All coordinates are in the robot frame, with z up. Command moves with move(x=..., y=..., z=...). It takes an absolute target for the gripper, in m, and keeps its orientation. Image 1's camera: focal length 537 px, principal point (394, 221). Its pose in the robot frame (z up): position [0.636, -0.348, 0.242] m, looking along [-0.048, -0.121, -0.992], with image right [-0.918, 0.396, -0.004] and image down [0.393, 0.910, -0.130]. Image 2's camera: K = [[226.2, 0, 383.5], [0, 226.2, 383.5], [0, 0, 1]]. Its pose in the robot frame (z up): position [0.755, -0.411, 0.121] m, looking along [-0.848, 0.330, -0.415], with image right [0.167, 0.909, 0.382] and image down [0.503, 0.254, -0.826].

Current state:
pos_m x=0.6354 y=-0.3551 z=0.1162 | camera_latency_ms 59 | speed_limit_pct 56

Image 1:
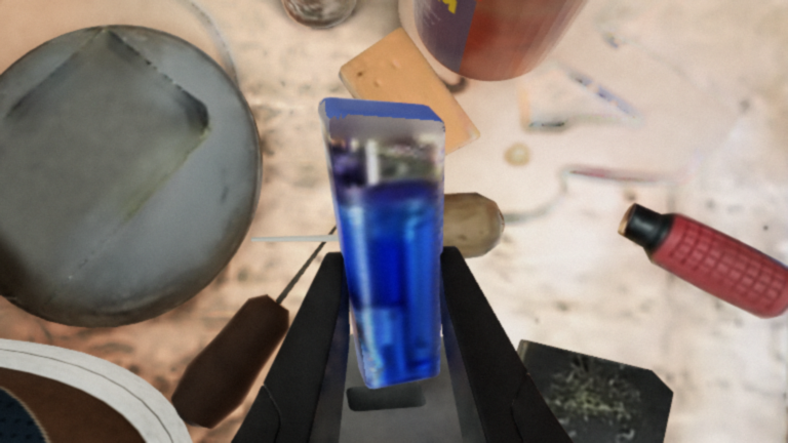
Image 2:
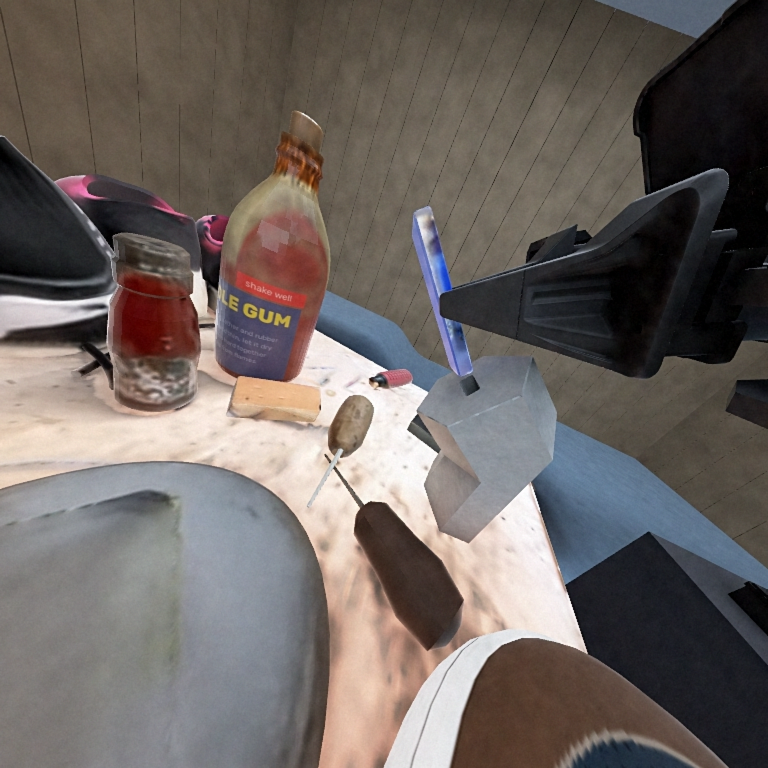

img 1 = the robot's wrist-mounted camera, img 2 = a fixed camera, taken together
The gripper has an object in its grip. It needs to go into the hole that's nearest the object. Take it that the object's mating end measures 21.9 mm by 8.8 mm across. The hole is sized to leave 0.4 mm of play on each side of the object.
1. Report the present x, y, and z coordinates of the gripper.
x=0.6354 y=-0.3551 z=0.1162
